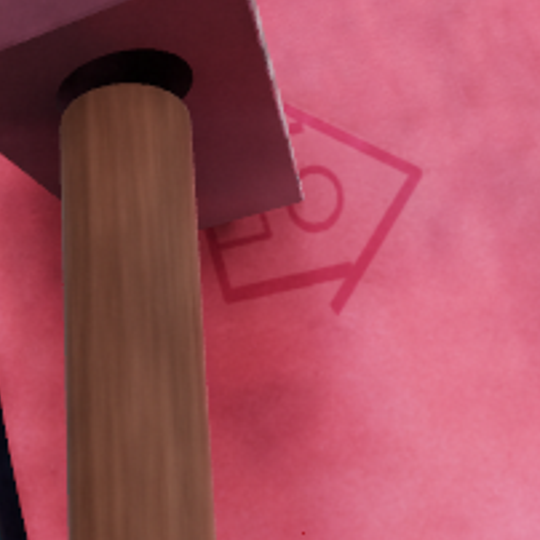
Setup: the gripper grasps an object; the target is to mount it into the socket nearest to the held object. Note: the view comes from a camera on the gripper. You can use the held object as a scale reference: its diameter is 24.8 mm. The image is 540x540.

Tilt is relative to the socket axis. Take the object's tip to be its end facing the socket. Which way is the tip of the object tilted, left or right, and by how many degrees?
Right, 7 degrees
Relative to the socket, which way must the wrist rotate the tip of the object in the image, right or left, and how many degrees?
Left, 7 degrees
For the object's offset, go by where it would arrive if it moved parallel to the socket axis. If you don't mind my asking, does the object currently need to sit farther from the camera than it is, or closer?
closer
